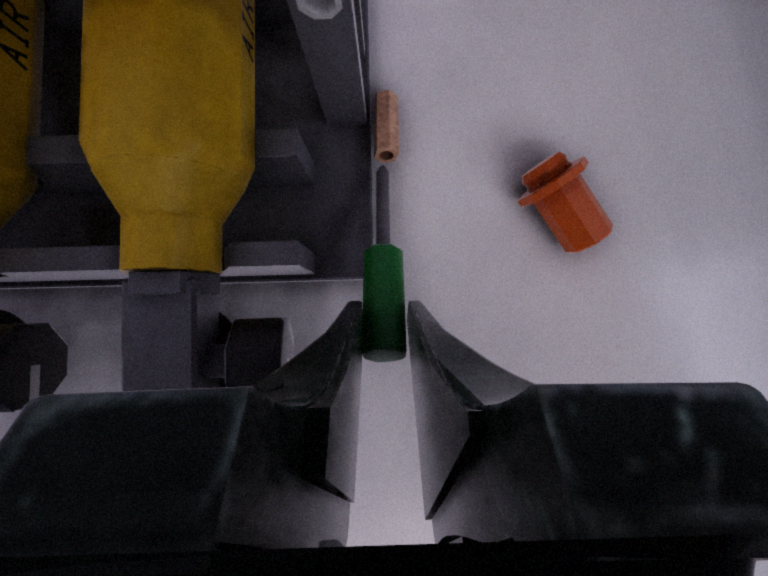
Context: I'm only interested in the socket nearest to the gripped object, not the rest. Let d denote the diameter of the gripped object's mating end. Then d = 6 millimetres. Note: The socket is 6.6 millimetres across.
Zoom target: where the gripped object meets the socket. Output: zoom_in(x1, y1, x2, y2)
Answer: zoom_in(330, 120, 440, 230)
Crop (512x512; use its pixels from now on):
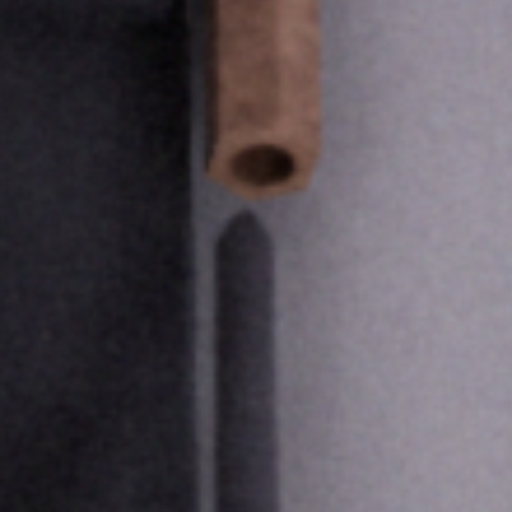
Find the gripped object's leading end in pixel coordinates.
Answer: [244, 218]
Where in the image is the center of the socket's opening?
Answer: [262, 165]
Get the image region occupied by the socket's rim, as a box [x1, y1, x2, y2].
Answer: [230, 145, 294, 185]
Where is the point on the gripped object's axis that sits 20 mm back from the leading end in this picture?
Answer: [246, 368]
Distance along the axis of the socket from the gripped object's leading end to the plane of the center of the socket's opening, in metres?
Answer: 0.0050 m
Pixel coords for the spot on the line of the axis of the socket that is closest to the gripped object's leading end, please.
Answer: [262, 207]
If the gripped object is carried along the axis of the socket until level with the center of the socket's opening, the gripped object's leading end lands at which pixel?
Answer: [244, 177]
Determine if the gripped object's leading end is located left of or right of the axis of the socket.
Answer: Left
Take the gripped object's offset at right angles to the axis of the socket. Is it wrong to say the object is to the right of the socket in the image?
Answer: Yes
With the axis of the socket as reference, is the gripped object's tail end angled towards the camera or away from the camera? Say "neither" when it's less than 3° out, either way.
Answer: Towards
